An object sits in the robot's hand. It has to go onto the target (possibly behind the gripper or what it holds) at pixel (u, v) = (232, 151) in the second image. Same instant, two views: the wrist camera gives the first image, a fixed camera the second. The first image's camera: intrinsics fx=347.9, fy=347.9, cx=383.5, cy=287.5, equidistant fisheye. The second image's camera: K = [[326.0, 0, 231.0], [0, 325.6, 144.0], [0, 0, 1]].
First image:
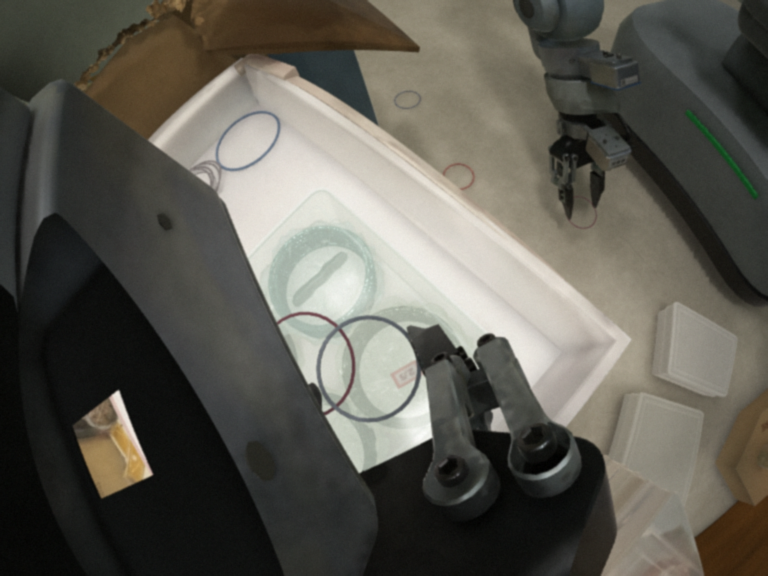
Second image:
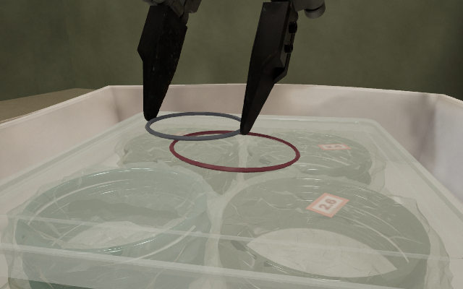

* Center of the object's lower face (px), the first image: [367, 368]
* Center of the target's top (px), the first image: [305, 363]
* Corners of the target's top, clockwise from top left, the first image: [319, 181], [520, 362], [305, 552], [161, 353]
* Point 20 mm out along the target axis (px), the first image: [287, 361]
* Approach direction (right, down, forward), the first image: [0.19, 0.25, 0.95]
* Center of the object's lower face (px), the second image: [197, 126]
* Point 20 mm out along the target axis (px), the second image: [232, 104]
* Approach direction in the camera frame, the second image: [0.00, 0.95, 0.31]
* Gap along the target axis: 3 mm
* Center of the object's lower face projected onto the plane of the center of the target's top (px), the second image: [197, 133]
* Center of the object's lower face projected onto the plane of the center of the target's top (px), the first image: [369, 369]
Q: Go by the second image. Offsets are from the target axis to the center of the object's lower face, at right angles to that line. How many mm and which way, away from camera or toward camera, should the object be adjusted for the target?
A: 29 mm toward the camera.
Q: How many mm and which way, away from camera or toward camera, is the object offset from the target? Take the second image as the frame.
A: 29 mm away from the camera.
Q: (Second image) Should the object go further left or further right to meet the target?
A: right
